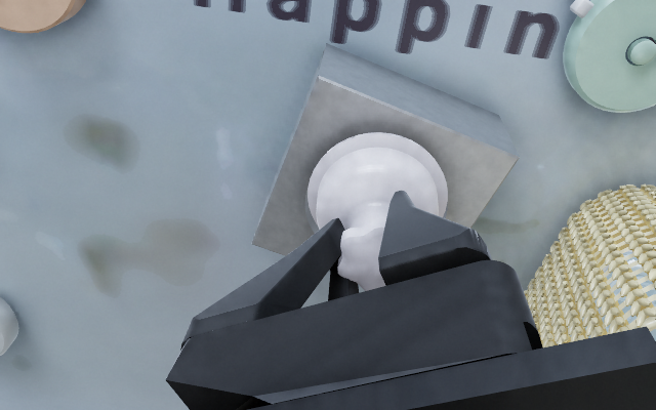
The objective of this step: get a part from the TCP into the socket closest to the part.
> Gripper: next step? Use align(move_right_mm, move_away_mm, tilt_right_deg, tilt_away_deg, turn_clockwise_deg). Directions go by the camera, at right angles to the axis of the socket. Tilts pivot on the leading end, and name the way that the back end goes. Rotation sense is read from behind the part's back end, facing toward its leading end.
align(-0.5, 9.6, 0, 2, 0)
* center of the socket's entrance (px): (375, 208)
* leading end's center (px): (376, 194)
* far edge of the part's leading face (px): (376, 250)
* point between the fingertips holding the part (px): (373, 220)
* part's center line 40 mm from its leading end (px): (376, 257)
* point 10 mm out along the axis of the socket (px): (375, 222)
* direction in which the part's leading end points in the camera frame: [0.08, -0.52, 0.85]
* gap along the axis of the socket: 5.2 mm
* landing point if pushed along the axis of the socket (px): (376, 187)
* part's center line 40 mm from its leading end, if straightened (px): (377, 260)
